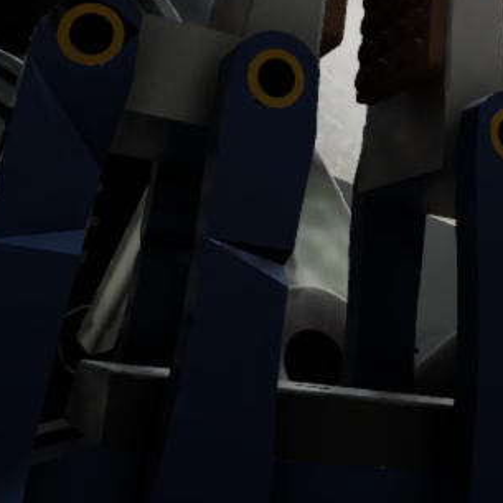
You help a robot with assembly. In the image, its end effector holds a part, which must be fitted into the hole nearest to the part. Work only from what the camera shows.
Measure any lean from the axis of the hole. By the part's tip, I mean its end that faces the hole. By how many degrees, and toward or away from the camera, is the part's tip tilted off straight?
5 degrees, toward the camera.
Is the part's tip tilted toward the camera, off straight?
Yes.
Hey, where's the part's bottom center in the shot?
(94, 340)
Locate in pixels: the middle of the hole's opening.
(90, 343)
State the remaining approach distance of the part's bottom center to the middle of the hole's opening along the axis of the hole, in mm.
3 mm
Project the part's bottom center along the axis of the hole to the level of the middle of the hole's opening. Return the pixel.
(91, 345)
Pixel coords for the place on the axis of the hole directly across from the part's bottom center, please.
(93, 338)
